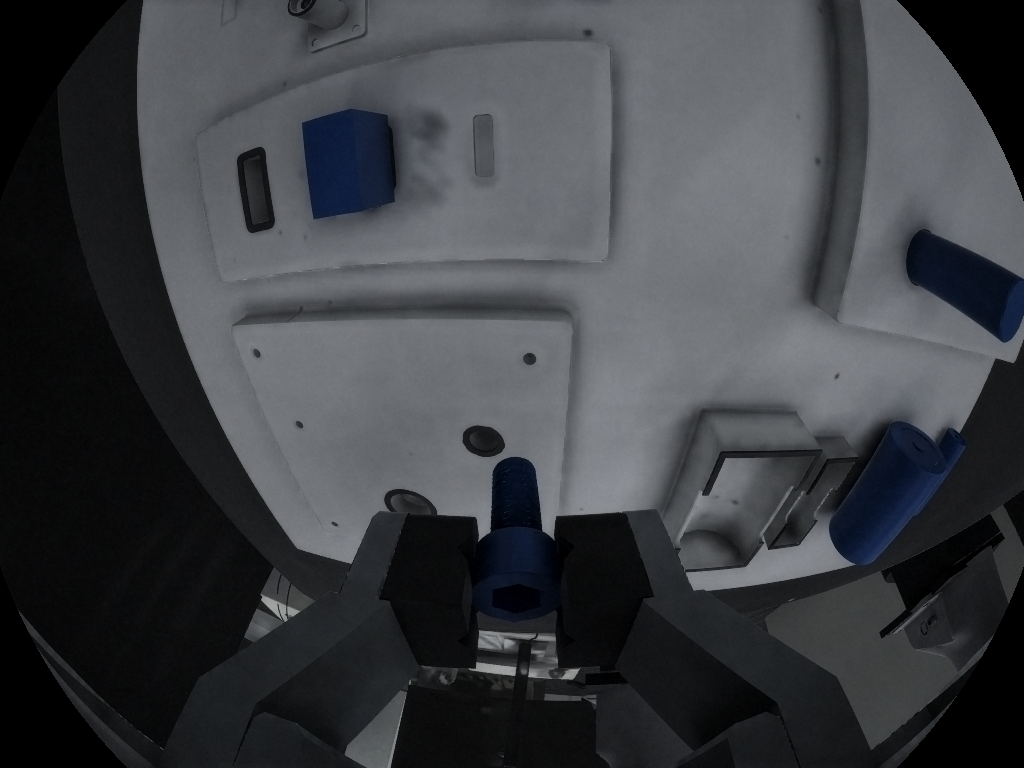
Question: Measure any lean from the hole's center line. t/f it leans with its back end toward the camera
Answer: true
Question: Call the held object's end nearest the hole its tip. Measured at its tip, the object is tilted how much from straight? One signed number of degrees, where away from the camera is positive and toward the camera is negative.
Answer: +10.3°
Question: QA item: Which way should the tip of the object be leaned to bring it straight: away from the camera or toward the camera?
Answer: The tip should be leaned 10.3° toward the camera.
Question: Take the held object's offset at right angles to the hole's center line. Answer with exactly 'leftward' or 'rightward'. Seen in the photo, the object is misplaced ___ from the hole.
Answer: rightward
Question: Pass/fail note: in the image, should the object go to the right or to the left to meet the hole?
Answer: To the left
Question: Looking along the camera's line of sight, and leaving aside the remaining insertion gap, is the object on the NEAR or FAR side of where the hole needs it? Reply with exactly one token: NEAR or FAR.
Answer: NEAR
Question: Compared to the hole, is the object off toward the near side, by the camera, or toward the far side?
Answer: Toward the near side, 25.2 mm.
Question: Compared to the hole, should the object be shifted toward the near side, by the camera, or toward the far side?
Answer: Toward the far side, 25.2 mm.
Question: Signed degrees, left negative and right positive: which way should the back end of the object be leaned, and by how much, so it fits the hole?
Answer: -5.3°
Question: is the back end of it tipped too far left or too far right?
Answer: right
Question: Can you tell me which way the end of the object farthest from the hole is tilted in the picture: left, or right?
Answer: Right
